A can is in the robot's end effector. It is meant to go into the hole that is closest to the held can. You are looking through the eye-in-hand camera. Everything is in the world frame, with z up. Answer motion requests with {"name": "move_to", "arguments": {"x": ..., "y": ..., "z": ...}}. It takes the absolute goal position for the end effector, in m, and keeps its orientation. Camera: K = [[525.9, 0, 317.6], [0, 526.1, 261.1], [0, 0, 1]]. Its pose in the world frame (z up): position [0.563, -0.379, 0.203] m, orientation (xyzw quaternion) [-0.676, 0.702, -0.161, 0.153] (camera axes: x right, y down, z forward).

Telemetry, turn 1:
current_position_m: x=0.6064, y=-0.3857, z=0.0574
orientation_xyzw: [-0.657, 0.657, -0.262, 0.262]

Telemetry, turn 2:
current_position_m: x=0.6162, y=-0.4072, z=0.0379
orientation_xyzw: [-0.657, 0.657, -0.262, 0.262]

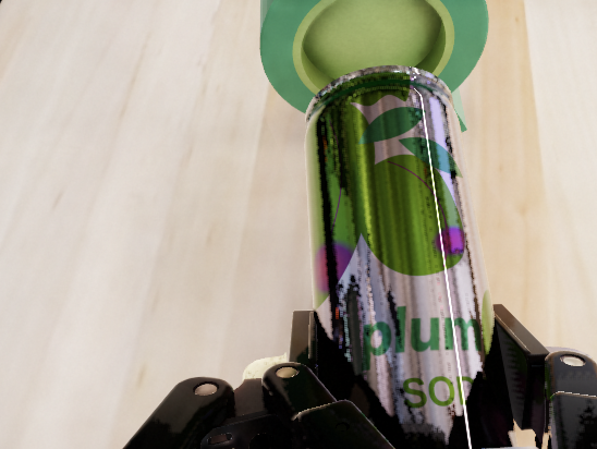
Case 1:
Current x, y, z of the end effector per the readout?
x=0.6162, y=-0.4072, z=0.0379

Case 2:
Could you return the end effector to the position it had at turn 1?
{"name": "move_to", "arguments": {"x": 0.6064, "y": -0.3857, "z": 0.0574}}

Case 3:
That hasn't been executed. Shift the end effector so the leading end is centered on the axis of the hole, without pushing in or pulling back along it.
{"name": "move_to", "arguments": {"x": 0.6162, "y": -0.4079, "z": 0.0377}}

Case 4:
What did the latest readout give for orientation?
[-0.657, 0.657, -0.262, 0.262]

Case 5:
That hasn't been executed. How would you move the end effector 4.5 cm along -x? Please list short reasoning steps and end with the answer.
Now at x=0.6162, y=-0.4072, z=0.0379
Move by x=-0.0450, y=0.0000, z=0.0000
x: 0.6162 - 0.0450 = 0.5712
y: -0.4072 + 0.0000 = -0.4072
z: 0.0379 + 0.0000 = 0.0379
=> {"name": "move_to", "arguments": {"x": 0.5712, "y": -0.4072, "z": 0.0379}}
